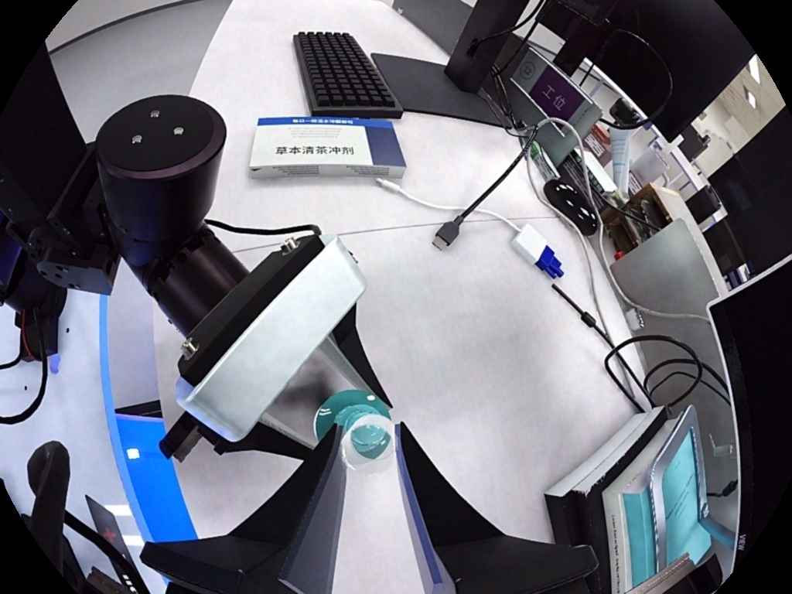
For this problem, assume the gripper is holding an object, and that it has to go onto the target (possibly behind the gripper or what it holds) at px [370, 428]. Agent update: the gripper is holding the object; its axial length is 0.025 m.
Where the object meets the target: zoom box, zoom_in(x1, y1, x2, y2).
zoom_in(330, 360, 430, 460)
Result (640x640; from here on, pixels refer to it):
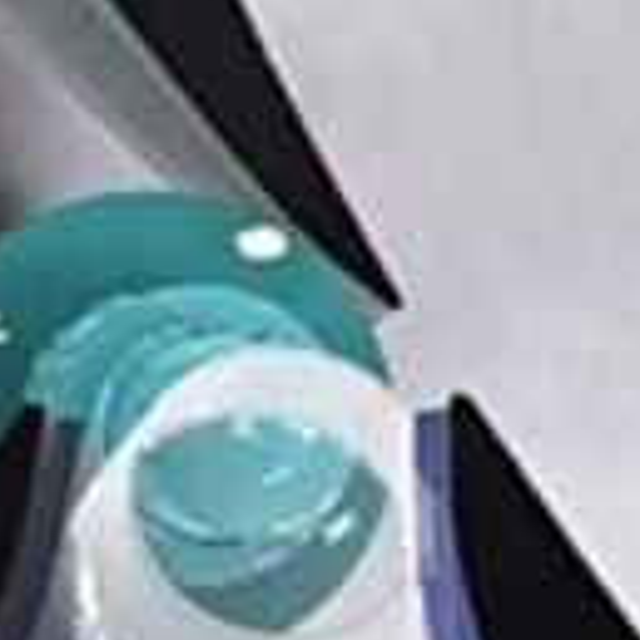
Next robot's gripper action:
Tilt the object's back end 15.8° to the right and 7.8° toward the top of the picture, pivoting on its leading end. Shift the object 4 mm toward the top of the picture. Then guide it straight on.
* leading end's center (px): (280, 497)
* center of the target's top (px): (258, 440)
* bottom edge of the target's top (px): (257, 542)
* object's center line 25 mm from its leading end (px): (243, 581)
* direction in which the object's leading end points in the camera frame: [0.01, 0.28, 0.96]
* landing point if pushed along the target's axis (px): (258, 491)
